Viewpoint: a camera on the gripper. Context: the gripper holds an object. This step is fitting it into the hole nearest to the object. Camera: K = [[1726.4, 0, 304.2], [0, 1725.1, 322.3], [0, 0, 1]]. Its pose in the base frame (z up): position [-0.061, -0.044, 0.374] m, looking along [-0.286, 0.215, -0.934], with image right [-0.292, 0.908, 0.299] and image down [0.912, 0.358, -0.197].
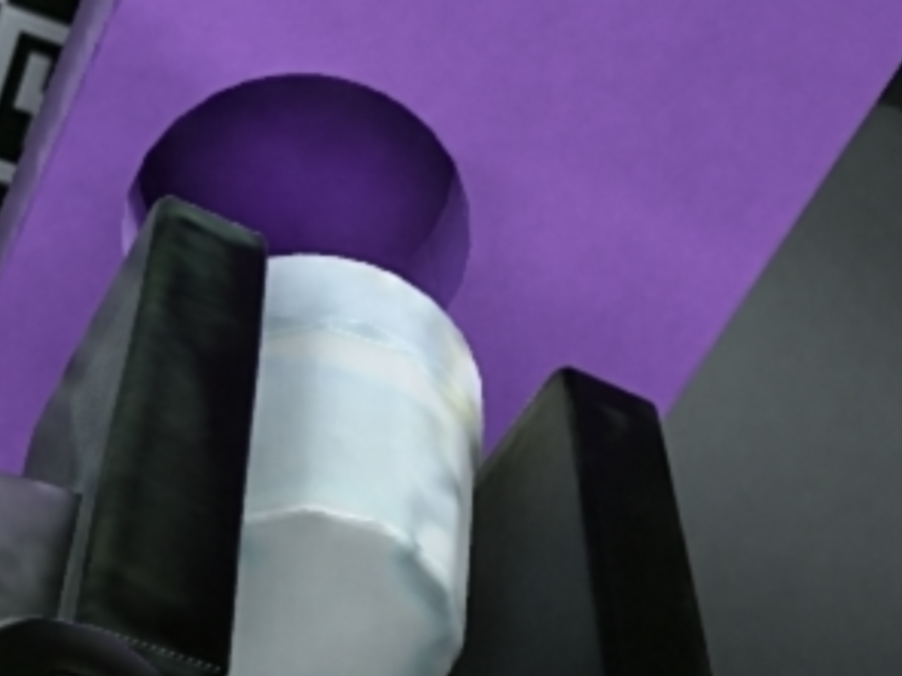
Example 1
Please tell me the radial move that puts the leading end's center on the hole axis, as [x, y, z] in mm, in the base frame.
[-2.2, -1.7, 2.1]
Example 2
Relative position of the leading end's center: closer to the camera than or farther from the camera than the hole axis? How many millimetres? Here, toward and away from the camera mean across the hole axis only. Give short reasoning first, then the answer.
Leading end at [302, 407], hole at [296, 238]
Gap along the axis ≈ 19.0 mm
Pushed straight in, it lands at [300, 278]
Its miss has a component of 39.1 px farther from the camera
Scale that way ≈ 11.32 px/mm
Offset = 39.1 / 11.32 = 3.5 mm
Answer: Farther, 3.5 mm
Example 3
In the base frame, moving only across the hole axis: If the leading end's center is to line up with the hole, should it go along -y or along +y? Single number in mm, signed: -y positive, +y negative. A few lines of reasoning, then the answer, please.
Move right ≈ -0.2 mm, along [-0.31, 0.90, 0.30]
Move farther from the camera ≈ -3.5 mm, along [0.65, 0.43, -0.63]
y: -0.2 × 0.9 + -3.5 × 0.43 = -1.7 mm
Answer: 1.7
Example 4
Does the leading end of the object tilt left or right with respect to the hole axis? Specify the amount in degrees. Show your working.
Leading end at [302, 407]
20 mm back along its center line: [301, 595]
If it were straight, that would be at [305, 589]
The difference has a component of 4.5 px left
At about 16.88 px/mm, that's 4.5 / 16.88 = 0.3 mm
Its tail end leans asin(0.3 / 20) = 1° that way, so its leading end points right
Answer: Right, 1 degree
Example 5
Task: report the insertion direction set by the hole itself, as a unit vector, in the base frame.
[-0.70, 0.00, -0.72]
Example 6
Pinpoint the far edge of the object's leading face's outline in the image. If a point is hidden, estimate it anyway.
[304, 551]
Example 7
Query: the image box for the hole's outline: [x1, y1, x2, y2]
[122, 73, 470, 388]
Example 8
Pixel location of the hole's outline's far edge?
[299, 389]
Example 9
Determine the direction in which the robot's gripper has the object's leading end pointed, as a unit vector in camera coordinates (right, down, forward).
[0.00, -0.51, 0.86]
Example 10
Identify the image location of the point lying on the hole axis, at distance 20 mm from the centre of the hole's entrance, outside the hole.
[298, 372]
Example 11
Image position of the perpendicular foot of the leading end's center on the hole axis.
[298, 365]
